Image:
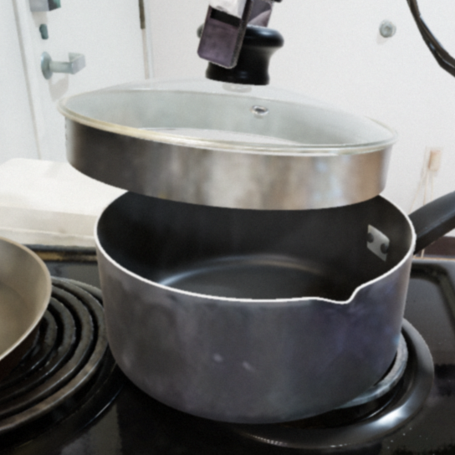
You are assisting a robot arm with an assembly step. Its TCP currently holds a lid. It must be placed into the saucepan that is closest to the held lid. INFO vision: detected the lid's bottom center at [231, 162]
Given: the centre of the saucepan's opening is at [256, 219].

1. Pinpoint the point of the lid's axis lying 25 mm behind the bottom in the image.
[234, 122]
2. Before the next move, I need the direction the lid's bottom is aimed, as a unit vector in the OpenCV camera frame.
[-0.11, 0.92, 0.38]
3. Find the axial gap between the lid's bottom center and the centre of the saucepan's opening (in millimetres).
37
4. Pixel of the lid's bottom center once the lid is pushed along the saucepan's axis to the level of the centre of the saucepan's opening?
[231, 215]
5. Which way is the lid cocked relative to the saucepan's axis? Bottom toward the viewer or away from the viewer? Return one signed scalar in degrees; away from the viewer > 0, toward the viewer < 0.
-6
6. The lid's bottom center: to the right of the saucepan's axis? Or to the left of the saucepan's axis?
Left
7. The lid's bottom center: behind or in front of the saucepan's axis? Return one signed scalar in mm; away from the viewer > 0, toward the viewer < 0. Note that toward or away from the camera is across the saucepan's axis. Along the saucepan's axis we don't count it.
+5
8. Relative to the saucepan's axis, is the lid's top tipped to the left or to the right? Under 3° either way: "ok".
Right
